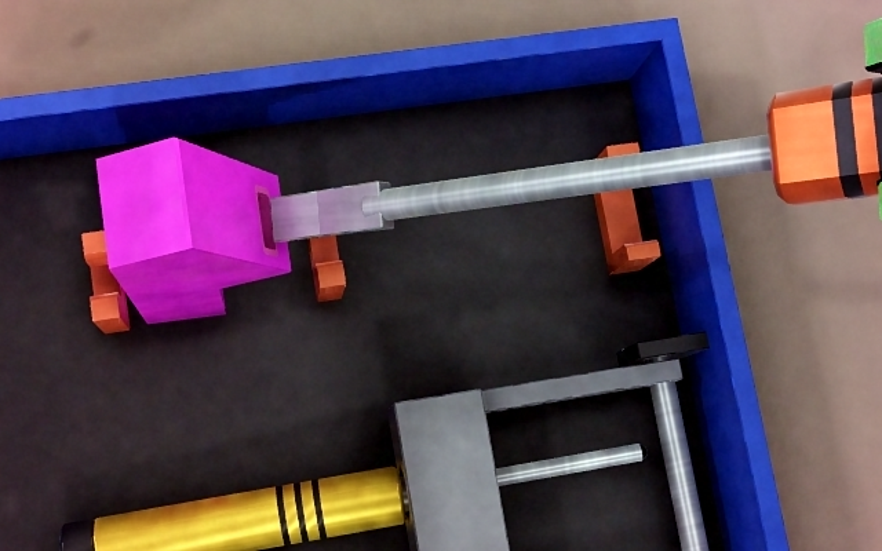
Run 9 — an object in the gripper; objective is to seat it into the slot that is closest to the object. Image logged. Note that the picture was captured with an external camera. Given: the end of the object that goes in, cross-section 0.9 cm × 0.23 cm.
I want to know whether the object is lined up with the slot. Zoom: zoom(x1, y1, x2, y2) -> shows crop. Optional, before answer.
zoom(240, 120, 400, 280)
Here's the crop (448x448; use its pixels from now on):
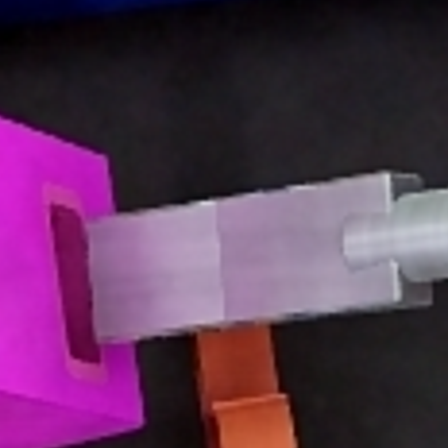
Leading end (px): [93, 281]
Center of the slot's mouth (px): [74, 283]
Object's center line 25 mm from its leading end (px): [398, 240]
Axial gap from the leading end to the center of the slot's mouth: 1.6 mm
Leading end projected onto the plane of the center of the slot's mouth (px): [73, 286]
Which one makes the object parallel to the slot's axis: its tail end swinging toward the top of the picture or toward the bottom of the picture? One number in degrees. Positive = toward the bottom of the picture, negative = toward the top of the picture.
-5
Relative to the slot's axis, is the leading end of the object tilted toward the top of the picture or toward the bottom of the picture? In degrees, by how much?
Up, 5 deg
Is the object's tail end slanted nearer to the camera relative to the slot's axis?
Yes
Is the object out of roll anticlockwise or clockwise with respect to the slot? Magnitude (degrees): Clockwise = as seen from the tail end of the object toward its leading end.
Anticlockwise, 5 deg
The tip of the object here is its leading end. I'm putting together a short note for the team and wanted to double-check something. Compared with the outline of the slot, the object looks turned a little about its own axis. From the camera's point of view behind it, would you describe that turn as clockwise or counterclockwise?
Counterclockwise
